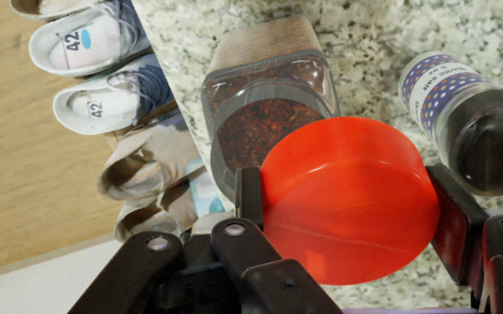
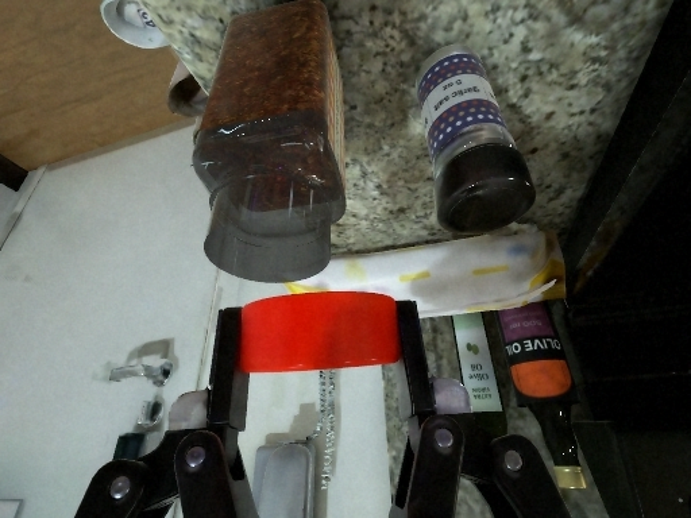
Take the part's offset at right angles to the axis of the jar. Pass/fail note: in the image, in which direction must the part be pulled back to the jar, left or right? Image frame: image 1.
Left

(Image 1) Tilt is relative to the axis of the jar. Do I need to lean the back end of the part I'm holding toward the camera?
Yes.

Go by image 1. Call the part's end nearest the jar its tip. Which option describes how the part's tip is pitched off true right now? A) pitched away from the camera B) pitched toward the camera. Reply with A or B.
B

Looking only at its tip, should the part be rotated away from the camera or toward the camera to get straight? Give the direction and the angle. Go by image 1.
Away from the camera, 14°
